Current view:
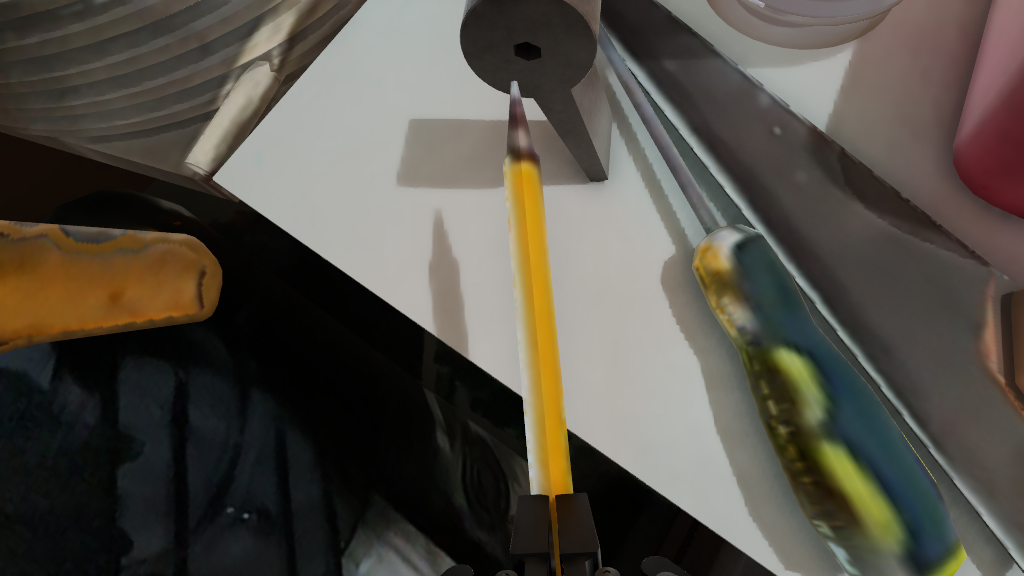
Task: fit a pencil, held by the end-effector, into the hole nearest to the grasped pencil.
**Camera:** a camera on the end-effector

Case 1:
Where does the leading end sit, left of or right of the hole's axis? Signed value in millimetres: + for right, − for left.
-3
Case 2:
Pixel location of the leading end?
(514, 82)
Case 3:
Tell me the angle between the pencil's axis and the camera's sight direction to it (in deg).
56°
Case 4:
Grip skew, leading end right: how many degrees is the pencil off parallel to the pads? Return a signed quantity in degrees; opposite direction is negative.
0
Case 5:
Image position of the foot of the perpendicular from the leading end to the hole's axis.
(523, 82)
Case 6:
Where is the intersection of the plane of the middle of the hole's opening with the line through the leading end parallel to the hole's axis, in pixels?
(518, 51)
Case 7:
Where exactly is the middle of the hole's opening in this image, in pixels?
(527, 51)
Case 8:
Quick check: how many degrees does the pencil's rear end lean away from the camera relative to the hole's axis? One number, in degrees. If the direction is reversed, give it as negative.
6
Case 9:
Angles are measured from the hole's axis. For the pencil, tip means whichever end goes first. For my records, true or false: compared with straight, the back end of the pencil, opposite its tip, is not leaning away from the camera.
False
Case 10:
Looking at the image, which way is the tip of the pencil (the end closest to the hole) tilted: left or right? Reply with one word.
left
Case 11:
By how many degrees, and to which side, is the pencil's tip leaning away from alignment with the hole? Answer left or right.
12 degrees, left
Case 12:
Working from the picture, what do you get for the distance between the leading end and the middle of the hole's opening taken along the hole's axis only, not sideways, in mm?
11 mm
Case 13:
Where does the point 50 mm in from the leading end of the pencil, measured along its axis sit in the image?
(530, 254)
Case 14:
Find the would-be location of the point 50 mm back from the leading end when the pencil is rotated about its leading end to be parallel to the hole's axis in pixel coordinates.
(490, 246)
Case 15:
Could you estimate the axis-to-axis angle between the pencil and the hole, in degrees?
14°
